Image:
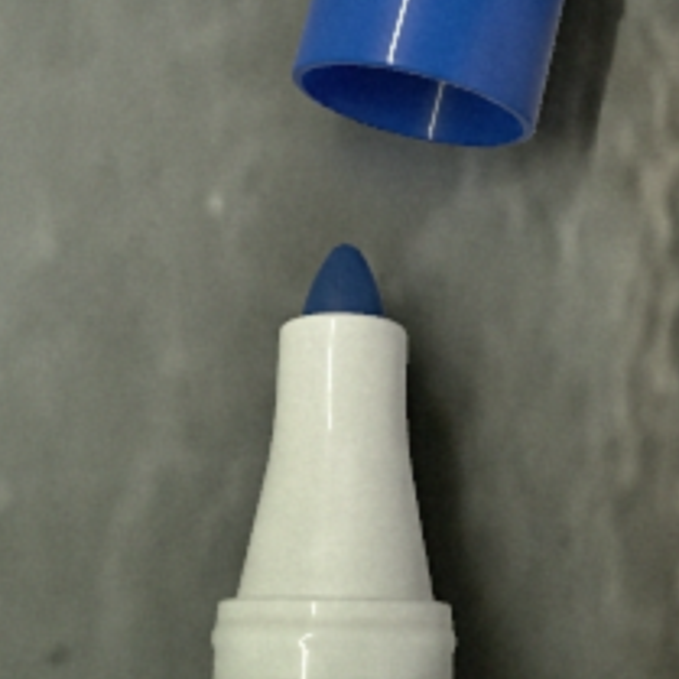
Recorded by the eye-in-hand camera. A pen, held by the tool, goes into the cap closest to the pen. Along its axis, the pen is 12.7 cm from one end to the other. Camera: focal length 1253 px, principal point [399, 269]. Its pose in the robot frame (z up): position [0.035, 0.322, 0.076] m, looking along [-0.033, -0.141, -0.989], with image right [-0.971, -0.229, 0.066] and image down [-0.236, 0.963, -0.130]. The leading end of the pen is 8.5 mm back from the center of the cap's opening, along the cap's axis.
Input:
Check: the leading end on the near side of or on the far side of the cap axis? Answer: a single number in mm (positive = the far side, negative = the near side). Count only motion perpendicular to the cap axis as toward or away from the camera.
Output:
0

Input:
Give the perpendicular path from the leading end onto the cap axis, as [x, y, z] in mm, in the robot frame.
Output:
[-1.8, 0.0, 0.1]

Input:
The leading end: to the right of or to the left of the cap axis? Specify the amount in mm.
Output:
left, 2 mm

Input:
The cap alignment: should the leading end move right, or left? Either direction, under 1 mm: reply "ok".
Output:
right

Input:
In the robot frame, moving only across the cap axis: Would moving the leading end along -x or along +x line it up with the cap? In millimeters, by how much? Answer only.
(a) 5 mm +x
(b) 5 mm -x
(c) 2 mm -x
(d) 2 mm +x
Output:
c

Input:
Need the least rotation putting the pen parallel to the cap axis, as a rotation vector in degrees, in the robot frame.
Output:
[-10, 0, -12]

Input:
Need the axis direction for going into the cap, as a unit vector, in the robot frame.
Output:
[0.00, -1.00, 0.00]

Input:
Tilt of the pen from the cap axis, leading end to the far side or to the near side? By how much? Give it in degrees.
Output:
far side, 10.2°

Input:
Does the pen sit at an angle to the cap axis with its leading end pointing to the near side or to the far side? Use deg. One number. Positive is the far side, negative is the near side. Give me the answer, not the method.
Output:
10.2

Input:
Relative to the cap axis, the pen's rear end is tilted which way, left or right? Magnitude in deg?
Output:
right, 11.5°

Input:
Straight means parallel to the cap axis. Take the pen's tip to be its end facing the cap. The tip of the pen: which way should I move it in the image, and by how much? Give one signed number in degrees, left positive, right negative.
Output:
-11.5°
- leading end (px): [345, 244]
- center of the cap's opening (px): [411, 107]
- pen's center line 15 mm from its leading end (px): [337, 517]
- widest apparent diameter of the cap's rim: 216 px
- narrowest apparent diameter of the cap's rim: 58 px
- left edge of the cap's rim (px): [305, 81]
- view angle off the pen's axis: 71.5°
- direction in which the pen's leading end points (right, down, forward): [0.02, -0.95, 0.30]
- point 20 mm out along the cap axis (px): [327, 456]
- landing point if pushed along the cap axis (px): [381, 100]
